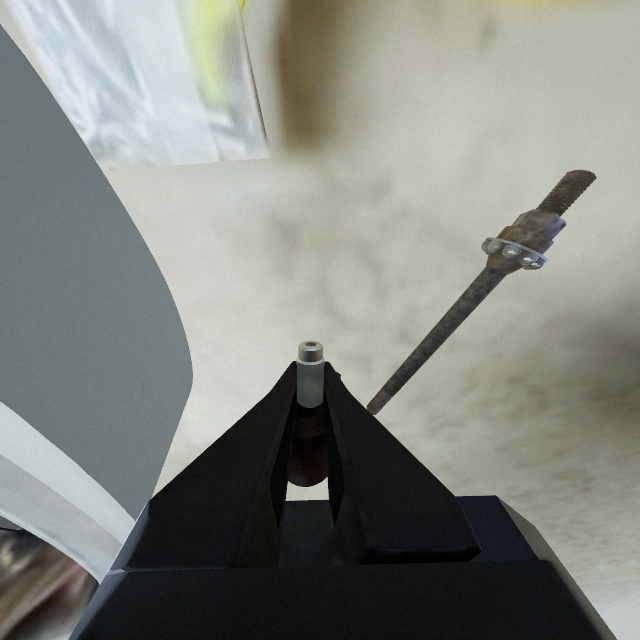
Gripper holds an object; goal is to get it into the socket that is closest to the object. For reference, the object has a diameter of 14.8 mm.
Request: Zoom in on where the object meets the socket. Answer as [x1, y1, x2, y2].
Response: [240, 340, 360, 460]
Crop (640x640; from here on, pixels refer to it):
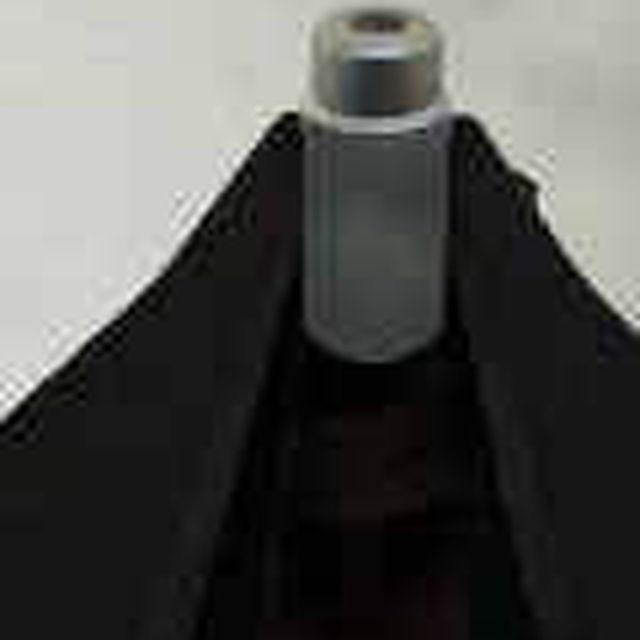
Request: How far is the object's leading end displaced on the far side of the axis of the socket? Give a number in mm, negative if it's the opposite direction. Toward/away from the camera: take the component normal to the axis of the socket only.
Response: 0
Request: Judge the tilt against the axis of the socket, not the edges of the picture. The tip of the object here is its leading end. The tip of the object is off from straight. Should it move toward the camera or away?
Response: away
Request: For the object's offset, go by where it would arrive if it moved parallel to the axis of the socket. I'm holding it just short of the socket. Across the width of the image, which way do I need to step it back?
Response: To the left.
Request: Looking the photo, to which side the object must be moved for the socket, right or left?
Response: Left
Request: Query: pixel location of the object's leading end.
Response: [373, 327]
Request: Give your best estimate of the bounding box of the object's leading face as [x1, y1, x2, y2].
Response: [307, 287, 440, 373]
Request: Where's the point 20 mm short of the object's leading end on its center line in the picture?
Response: [375, 154]
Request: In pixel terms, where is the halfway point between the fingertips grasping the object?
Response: [376, 156]
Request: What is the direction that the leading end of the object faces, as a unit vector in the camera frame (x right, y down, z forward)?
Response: [-0.02, 0.97, 0.23]
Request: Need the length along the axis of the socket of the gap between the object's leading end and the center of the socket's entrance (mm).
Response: 2 mm
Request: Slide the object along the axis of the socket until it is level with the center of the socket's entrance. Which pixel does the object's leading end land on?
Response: [373, 344]
